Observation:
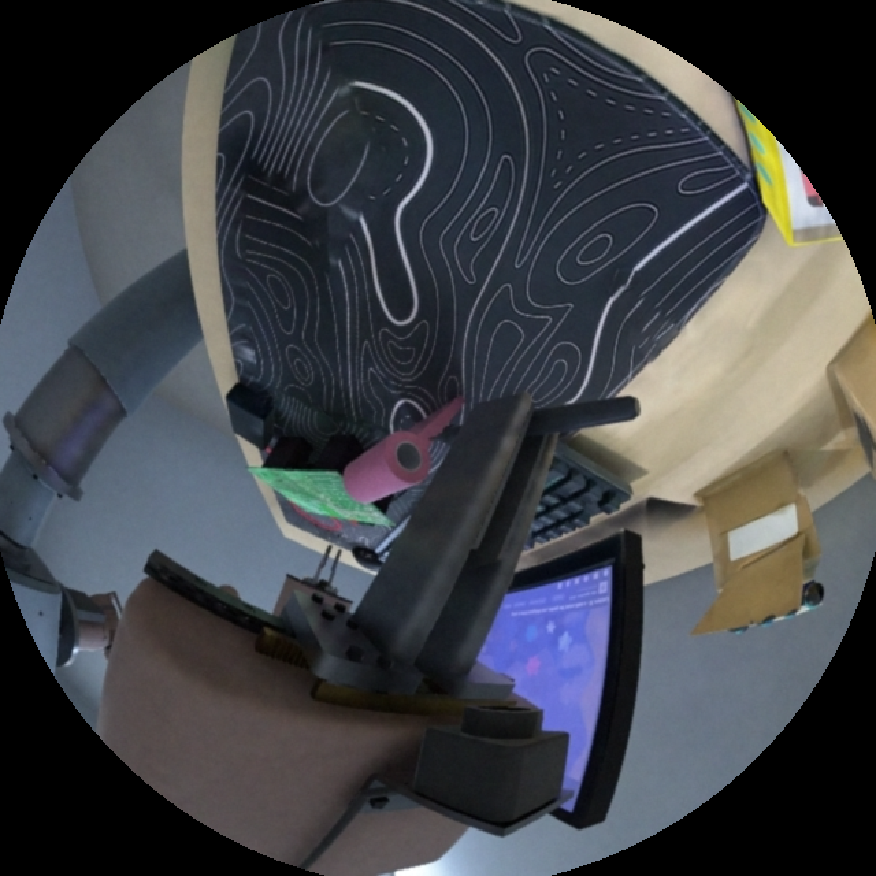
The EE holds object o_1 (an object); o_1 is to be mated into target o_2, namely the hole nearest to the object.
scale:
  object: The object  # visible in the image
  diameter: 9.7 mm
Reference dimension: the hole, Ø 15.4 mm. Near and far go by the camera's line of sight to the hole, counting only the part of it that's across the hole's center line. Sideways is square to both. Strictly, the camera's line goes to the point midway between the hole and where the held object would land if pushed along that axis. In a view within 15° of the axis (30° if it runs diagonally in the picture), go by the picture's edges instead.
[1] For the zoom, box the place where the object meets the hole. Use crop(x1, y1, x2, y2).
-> crop(350, 360, 490, 500)
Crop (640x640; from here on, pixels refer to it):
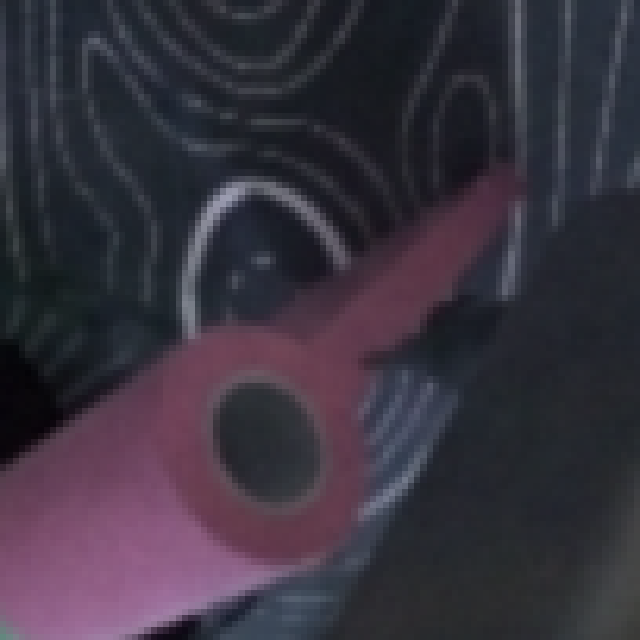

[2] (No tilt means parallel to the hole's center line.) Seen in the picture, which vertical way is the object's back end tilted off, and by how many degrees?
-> Down, 11.6°

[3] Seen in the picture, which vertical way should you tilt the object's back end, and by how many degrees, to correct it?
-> Up, 11.6°
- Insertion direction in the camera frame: [-0.63, 0.35, 0.70]
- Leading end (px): (357, 363)
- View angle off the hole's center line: 39.6°
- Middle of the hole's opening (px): (268, 442)

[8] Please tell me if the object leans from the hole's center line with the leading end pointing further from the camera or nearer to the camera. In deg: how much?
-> 11.8° further

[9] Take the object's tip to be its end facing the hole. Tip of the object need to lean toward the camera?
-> Yes
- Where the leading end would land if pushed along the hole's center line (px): (250, 424)
